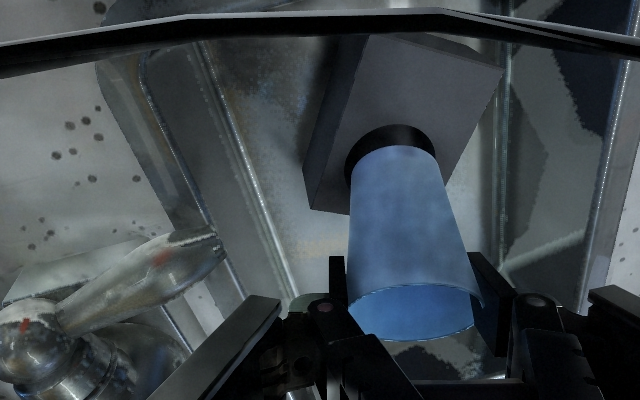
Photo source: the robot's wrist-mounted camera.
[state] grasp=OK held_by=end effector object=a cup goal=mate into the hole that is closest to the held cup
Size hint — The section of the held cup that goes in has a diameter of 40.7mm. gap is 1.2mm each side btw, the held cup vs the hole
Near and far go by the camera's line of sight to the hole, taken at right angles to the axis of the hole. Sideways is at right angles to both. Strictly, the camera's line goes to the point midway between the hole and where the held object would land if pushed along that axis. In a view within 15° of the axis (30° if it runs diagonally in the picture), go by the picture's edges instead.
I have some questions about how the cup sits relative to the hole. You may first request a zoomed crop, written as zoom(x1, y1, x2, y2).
zoom(280, 40, 560, 320)
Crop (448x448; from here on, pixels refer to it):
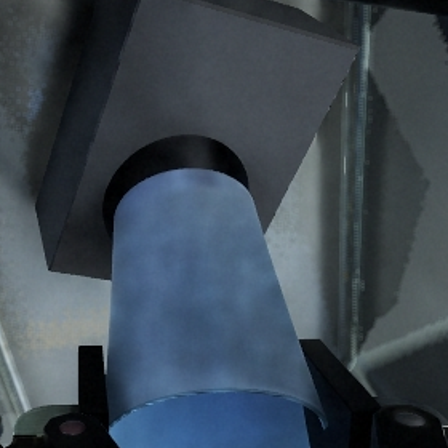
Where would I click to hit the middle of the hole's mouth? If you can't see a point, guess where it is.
(176, 203)
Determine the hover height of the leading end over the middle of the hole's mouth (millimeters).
7.0 mm
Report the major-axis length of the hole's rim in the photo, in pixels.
152 px
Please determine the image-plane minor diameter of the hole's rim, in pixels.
123 px
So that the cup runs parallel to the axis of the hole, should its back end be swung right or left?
Right
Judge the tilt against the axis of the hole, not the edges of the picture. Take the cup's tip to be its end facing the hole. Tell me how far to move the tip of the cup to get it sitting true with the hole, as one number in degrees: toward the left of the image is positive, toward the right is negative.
16°
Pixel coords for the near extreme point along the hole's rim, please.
(144, 145)
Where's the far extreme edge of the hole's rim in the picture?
(204, 254)
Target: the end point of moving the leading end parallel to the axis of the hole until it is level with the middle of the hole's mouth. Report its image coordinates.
(176, 203)
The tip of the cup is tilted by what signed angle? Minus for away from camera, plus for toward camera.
+11°
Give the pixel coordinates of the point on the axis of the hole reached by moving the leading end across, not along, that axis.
(183, 215)
